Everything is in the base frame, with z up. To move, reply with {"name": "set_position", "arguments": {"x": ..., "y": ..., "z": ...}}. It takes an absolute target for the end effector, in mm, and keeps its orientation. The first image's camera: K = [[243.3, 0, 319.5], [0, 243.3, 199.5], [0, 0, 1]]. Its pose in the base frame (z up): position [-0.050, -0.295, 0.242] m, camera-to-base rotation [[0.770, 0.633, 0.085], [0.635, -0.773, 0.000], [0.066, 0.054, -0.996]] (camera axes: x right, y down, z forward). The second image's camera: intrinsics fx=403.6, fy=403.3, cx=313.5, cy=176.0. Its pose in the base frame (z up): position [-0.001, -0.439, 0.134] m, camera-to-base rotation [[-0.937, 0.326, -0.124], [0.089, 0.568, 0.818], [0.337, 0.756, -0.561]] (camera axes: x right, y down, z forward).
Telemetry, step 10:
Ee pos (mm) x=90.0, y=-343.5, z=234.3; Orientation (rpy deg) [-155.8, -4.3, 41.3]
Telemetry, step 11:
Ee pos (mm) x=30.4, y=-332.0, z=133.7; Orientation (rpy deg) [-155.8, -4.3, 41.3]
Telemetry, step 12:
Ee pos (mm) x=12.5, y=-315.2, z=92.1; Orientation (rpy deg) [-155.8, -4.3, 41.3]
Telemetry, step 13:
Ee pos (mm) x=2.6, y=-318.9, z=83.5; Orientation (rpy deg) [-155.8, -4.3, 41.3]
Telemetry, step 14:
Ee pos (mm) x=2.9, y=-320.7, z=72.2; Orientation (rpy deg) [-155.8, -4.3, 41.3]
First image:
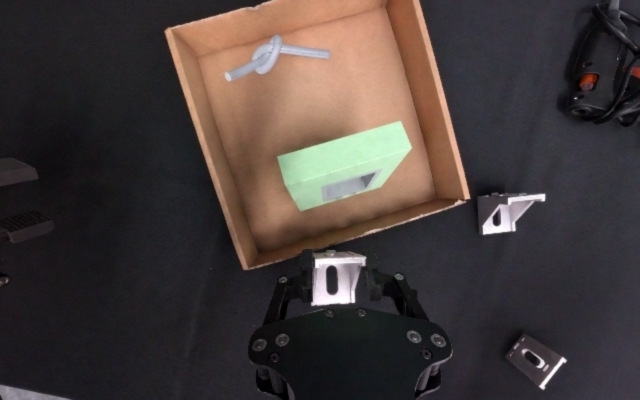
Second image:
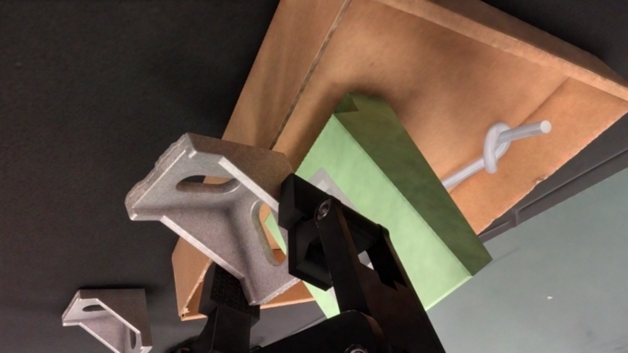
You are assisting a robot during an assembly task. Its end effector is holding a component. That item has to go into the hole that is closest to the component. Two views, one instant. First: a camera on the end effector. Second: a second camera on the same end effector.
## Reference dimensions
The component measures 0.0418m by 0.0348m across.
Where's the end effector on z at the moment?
72.2
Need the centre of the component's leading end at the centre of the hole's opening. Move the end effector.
{"name": "set_position", "arguments": {"x": -17.7, "y": -276.2, "z": 61.3}}
